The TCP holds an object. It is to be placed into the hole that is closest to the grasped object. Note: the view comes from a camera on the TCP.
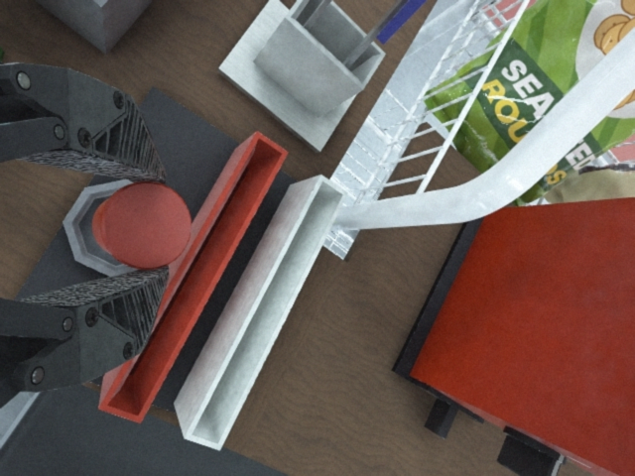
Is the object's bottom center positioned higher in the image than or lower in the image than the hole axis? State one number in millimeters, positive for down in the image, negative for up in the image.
0

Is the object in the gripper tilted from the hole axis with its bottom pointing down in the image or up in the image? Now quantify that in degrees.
Up, 1 deg

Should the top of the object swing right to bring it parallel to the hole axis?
No

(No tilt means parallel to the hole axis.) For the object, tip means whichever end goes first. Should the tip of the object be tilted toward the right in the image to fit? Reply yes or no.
yes

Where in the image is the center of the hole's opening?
[120, 228]

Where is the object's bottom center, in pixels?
[126, 226]

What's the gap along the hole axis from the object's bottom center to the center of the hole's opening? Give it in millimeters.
Hard to tell when looking along the axis: about 20 to 48 mm. A side view would help.

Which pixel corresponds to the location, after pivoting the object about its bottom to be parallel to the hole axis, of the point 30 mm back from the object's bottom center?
[126, 224]

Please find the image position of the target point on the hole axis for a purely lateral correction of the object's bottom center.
[119, 226]

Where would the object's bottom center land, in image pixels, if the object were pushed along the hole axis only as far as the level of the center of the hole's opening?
[126, 227]
